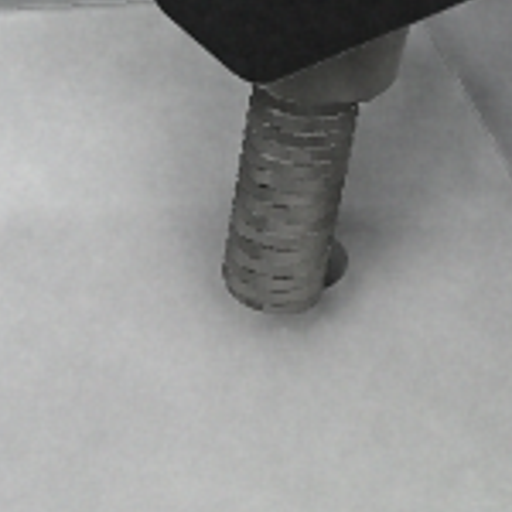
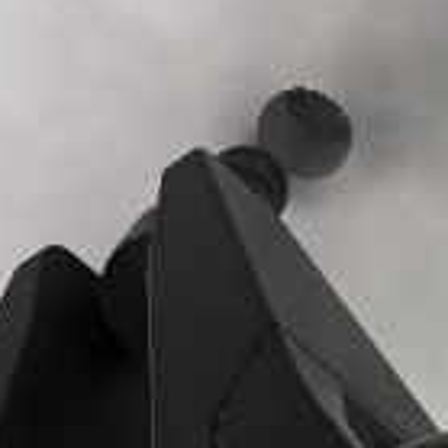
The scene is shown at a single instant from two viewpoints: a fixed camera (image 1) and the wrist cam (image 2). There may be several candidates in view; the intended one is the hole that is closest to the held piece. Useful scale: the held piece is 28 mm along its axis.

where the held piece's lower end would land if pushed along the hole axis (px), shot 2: [253, 175]
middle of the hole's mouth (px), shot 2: [304, 134]
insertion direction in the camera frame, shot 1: [-0.04, 0.75, 0.66]
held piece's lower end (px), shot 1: [271, 284]
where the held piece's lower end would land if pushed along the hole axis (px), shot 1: [268, 304]
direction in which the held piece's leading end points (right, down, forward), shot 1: [-0.08, 0.81, 0.58]
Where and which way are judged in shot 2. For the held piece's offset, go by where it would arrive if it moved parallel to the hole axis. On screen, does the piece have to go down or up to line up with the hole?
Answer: Up
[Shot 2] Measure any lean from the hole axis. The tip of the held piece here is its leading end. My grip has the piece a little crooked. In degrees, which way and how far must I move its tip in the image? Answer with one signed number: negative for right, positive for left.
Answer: -4°
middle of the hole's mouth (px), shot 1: [293, 254]
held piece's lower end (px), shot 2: [247, 185]
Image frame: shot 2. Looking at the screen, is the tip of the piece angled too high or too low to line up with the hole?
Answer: Too low
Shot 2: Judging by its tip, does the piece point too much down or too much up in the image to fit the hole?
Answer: down
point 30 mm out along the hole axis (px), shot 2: [206, 276]
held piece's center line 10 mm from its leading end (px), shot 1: [290, 179]
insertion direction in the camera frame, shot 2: [0.34, -0.33, 0.88]
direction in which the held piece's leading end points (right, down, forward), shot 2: [0.27, -0.26, 0.93]
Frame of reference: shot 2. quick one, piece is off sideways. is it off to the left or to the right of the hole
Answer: to the left
